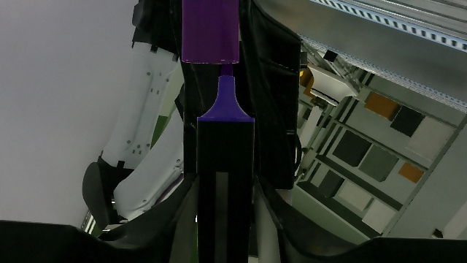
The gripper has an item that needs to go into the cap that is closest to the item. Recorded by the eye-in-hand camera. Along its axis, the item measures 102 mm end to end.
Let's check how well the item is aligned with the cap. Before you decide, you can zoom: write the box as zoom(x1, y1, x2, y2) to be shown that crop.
zoom(170, 0, 330, 160)
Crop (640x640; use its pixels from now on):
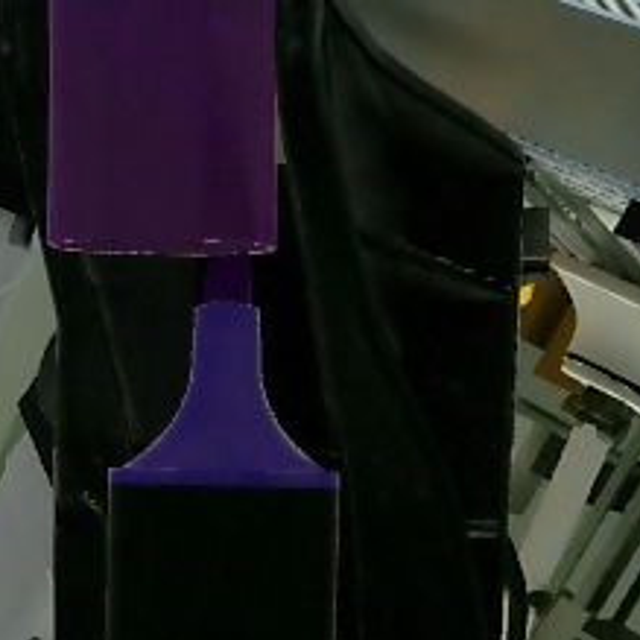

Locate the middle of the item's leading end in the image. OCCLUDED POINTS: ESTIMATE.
(229, 251)

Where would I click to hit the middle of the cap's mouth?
(162, 247)

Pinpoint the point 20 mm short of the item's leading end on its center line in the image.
(226, 420)

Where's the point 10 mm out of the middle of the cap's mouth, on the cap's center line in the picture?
(161, 333)

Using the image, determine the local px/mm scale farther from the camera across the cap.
0.9

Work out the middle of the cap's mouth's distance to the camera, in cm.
14.9 cm

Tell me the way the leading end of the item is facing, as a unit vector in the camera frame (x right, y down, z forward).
[0.02, -1.00, -0.04]

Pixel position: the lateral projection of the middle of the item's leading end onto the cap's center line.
(162, 249)

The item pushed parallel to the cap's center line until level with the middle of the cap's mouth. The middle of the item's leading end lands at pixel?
(229, 249)

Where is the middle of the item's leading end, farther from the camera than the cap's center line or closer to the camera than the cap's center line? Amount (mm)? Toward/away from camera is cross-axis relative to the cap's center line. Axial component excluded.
Unclear from this view: somewhere between 4.0 mm closer and 9.0 mm farther. A closer look or another angle would help.
